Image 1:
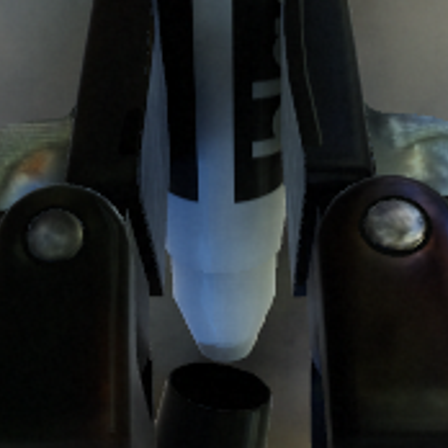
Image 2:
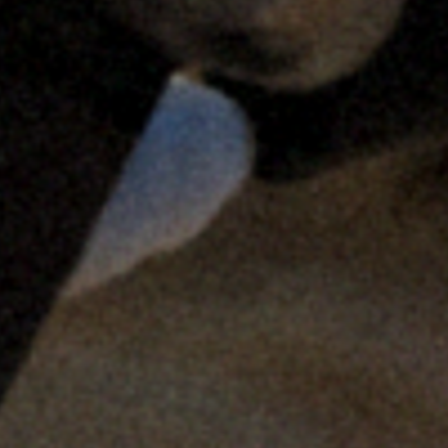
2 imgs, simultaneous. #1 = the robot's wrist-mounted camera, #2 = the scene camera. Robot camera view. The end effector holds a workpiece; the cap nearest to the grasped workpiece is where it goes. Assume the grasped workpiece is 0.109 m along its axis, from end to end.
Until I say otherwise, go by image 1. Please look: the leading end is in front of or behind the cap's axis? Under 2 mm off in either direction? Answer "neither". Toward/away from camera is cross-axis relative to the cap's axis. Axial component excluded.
Behind

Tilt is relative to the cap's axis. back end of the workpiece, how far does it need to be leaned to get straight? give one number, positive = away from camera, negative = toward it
+15°

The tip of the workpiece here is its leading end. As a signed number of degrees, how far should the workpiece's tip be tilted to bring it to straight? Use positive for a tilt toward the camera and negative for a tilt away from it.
+15°

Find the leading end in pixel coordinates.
(225, 344)

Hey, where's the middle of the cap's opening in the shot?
(220, 386)

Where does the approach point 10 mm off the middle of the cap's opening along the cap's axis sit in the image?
(232, 324)

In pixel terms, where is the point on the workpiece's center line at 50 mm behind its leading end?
(219, 13)

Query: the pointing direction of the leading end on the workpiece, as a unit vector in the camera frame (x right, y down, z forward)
[-0.01, 0.87, 0.50]

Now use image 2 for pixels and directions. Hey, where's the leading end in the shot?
(214, 142)

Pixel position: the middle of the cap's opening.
(264, 95)

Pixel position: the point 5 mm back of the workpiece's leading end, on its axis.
(180, 150)

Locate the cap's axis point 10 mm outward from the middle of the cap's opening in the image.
(176, 127)

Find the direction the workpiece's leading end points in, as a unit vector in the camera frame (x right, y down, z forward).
[0.68, -0.10, 0.72]

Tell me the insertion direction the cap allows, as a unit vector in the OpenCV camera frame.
[0.83, -0.25, 0.49]

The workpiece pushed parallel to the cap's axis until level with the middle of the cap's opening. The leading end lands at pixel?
(261, 125)

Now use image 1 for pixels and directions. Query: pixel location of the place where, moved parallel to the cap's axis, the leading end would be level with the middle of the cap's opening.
(219, 377)
